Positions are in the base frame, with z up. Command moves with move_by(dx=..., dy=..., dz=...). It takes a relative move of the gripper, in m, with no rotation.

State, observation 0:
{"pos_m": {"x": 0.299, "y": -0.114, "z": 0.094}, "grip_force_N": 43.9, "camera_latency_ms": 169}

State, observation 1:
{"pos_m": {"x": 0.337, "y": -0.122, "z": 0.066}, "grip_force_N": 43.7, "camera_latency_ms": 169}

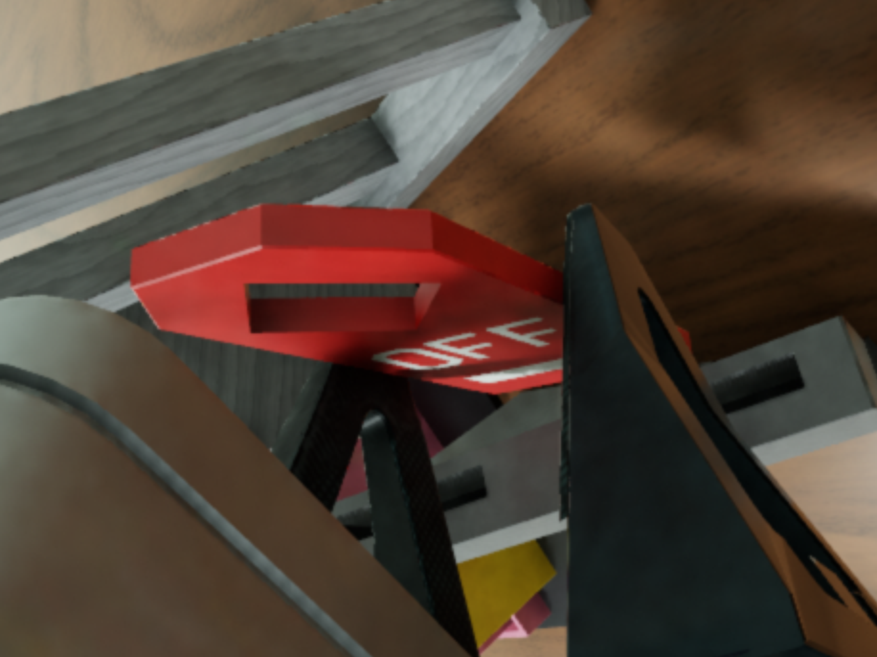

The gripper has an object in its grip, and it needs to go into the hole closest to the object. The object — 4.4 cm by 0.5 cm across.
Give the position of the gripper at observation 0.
{"x": 0.299, "y": -0.114, "z": 0.094}
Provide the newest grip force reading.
43.7 N
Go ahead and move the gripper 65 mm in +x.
move_by(dx=0.065, dy=0.000, dz=0.000)
